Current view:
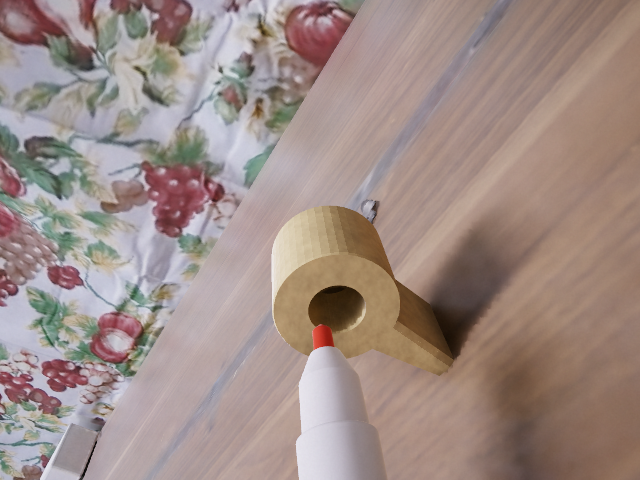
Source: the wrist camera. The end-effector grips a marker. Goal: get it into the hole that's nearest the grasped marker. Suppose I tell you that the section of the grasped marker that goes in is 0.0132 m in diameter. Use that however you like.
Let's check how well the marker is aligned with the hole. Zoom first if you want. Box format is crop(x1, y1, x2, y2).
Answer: crop(140, 110, 510, 480)
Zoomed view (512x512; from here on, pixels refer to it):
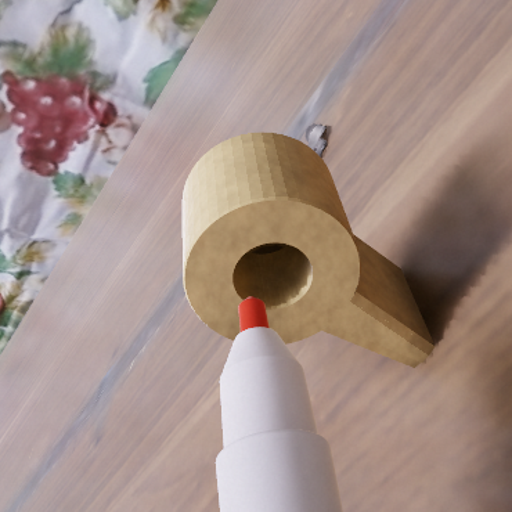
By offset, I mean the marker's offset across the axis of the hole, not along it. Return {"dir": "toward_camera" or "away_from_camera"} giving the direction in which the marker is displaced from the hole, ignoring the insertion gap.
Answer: {"dir": "toward_camera"}
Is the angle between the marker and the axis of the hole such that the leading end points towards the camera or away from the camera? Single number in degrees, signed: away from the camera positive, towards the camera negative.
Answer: -20
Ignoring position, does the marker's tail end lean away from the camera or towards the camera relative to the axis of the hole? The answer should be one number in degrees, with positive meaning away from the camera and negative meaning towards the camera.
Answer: 20
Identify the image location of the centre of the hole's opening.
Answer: [272, 276]
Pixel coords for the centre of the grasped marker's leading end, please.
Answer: [250, 295]
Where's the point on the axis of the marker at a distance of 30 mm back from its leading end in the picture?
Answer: [275, 474]
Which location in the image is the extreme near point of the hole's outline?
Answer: [267, 243]
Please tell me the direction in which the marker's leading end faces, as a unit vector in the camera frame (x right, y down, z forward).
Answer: [-0.12, -0.73, 0.67]
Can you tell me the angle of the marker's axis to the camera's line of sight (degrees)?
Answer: 56 deg
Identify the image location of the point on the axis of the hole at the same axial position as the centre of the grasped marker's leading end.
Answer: [278, 309]
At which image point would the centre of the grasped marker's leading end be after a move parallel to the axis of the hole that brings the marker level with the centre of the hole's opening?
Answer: [245, 263]
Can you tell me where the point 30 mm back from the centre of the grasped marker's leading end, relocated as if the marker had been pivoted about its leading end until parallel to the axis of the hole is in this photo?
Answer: [268, 431]
